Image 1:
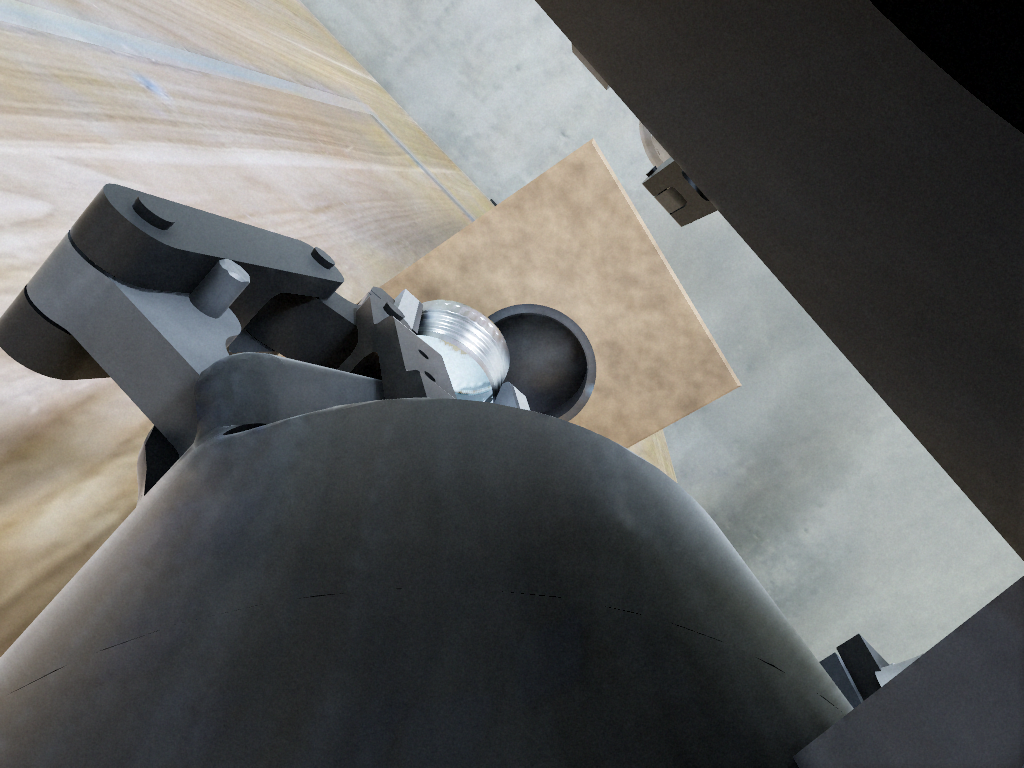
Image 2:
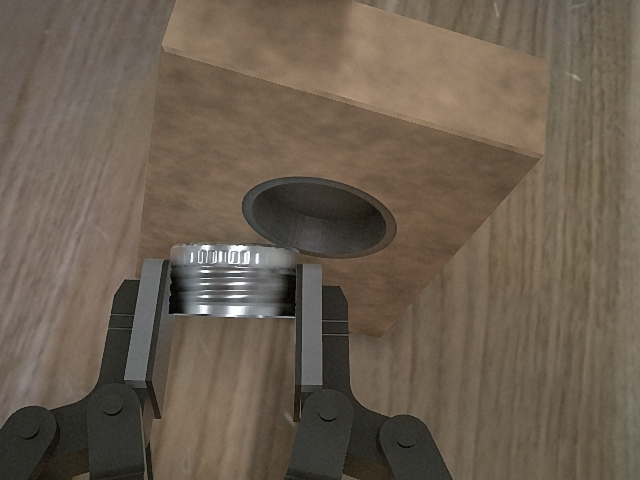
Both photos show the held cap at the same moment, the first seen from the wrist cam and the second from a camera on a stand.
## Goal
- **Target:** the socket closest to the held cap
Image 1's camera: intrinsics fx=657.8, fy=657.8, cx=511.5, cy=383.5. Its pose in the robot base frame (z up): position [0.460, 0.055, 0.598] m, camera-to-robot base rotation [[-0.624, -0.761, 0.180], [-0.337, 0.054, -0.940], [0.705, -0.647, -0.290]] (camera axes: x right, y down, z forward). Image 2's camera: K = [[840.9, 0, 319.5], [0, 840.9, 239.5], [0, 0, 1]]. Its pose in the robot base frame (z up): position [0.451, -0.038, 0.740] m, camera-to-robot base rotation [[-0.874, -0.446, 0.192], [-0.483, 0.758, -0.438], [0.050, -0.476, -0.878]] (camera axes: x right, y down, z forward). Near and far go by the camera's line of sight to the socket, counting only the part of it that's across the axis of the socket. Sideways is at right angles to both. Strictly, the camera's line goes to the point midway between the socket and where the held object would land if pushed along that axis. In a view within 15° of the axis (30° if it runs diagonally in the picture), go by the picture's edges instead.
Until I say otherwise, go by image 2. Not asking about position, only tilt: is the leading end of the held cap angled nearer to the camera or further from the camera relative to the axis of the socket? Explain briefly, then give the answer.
If it were straight, the held cap would be seen about 63° from end-on
It's seen about 84° from end-on
Its rear end leans 84 - 63 = 21° further from the camera, so its leading end points nearer to the camera
Answer: Nearer
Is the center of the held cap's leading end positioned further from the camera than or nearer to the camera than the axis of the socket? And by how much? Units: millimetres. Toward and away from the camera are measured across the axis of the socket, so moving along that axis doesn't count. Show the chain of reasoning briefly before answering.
Image 2: leading end at (235, 248), socket at (318, 220)
Image 1: leading end at (454, 348), socket at (528, 370)
Let g be the gap along the axis, d the offset away from image 2's camera, and s the offset to the right in image 2
s ≈ -20.4 mm
In image 2 it looks 11.6 mm out along the axis: 0.87 g + 0.5 d + 0.03 s = 11.6
In image 1 it looks -0.2 mm out along the axis: 0.3 g + 0.77 d + 0.56 s = -0.2
Solving: g = 7.3 mm, d = 11.7 mm
Answer: Further, 11.7 mm
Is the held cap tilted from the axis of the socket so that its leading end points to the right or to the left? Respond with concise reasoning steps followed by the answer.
Leading end at (235, 248)
10 mm back along its center line: (234, 284)
If it were straight, that would be at (227, 280)
The difference has a component of 6.7 px to the right
At about 3.71 px/mm, that's 6.7 / 3.71 = 1.8 mm
Its rear end leans asin(1.8 / 10) = 10° that way, so its leading end points to the left
Answer: Left
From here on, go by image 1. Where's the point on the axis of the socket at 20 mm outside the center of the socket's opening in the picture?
(522, 390)
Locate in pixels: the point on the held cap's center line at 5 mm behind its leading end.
(449, 358)
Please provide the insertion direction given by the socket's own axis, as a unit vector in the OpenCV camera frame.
[0.11, -0.31, 0.95]
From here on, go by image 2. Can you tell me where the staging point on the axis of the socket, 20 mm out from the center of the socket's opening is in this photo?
(306, 287)
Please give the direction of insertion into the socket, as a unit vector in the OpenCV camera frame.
[0.16, -0.86, 0.48]
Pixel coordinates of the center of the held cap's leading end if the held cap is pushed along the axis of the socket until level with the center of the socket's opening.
(241, 225)
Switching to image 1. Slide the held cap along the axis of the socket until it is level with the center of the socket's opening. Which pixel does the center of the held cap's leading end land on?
(458, 342)
